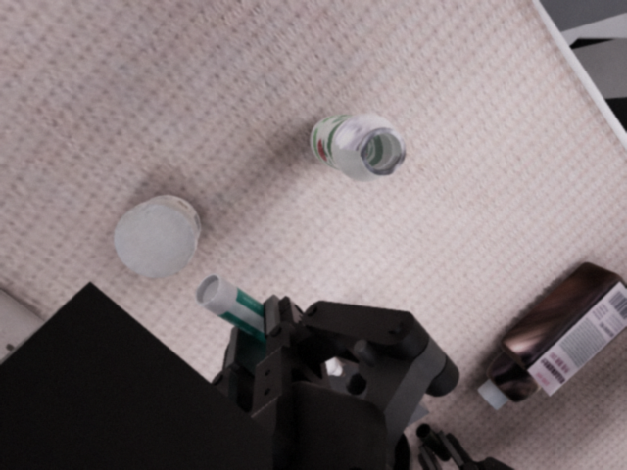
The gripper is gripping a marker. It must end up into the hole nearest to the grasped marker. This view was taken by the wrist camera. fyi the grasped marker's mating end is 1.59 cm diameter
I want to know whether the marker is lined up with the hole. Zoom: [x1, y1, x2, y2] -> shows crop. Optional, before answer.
[290, 330, 390, 430]
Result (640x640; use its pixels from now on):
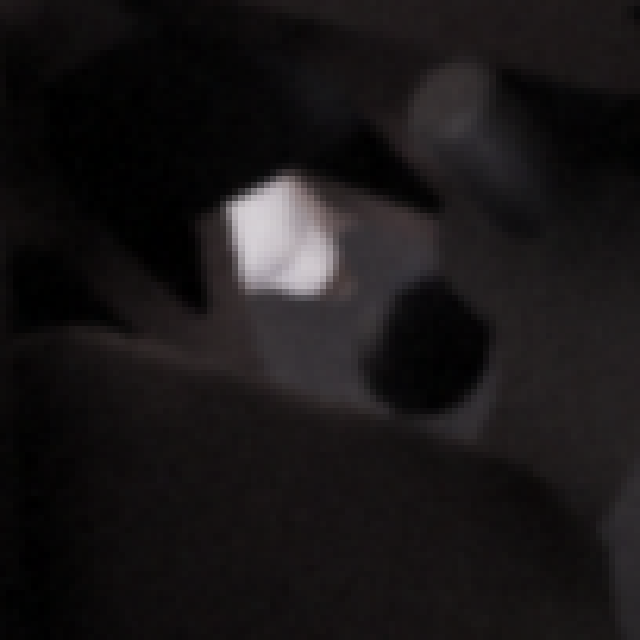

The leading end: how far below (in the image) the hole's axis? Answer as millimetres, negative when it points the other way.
0.4

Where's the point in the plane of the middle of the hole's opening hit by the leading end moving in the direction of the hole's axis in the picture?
(428, 342)

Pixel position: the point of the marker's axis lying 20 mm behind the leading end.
(248, 225)

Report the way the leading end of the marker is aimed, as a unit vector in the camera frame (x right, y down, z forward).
[0.53, 0.54, 0.65]

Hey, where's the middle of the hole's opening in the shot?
(423, 339)

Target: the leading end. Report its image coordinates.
(344, 286)
